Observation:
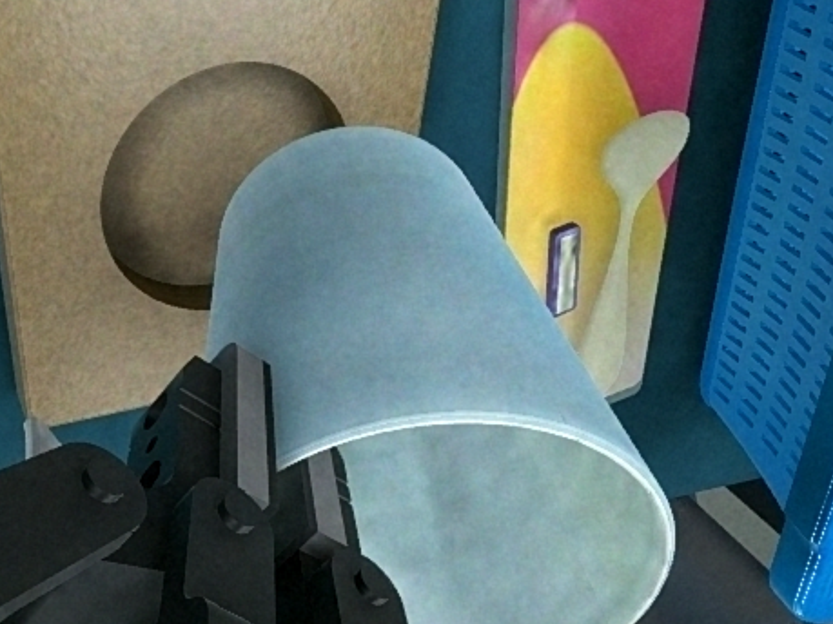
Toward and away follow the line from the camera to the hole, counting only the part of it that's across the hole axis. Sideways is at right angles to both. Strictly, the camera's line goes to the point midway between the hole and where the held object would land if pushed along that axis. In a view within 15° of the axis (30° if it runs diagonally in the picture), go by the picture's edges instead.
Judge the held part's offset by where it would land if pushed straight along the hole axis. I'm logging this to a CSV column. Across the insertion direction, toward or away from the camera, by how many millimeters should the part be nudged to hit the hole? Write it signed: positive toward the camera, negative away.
12.4
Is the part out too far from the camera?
Yes
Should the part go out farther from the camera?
No
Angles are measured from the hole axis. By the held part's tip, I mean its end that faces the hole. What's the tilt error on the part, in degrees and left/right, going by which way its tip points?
18° right
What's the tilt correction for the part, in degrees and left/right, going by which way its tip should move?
18° left
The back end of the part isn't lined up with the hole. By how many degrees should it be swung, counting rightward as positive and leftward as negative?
+18°
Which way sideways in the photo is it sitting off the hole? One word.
right
